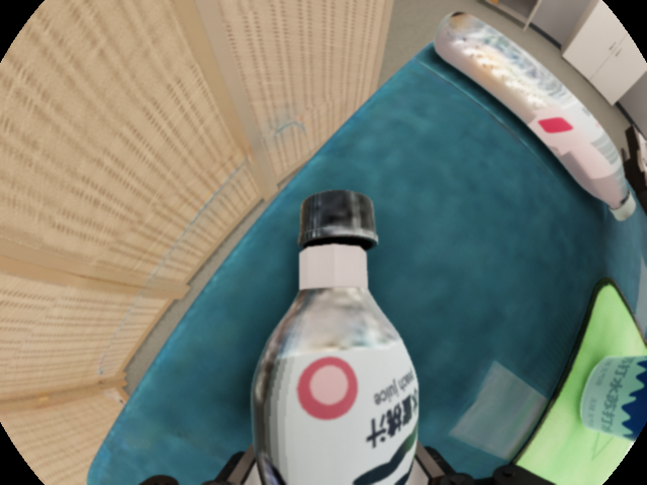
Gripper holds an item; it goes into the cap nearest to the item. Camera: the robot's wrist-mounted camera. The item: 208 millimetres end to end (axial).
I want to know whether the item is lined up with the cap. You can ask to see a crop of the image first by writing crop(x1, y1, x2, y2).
crop(210, 200, 480, 470)
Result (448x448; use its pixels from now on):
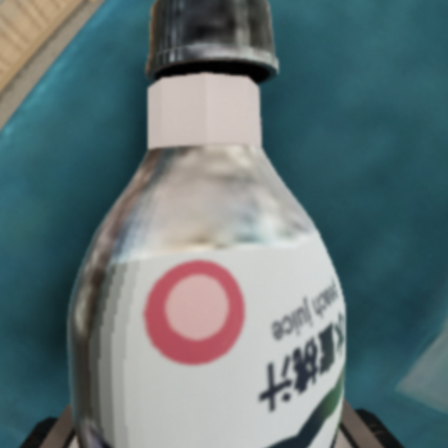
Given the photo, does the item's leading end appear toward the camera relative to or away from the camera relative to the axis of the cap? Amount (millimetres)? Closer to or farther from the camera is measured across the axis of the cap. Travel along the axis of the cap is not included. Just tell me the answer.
away, 0.8 mm
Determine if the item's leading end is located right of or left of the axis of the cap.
left
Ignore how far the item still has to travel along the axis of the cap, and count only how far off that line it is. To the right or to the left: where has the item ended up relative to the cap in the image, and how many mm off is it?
To the left, 2.3 mm
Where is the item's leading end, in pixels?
[203, 87]
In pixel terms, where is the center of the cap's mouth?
[212, 76]
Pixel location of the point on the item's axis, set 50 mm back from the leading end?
[206, 286]
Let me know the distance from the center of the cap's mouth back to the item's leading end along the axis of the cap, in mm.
2.5 mm
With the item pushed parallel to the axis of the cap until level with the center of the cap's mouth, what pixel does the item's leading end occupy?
[203, 77]
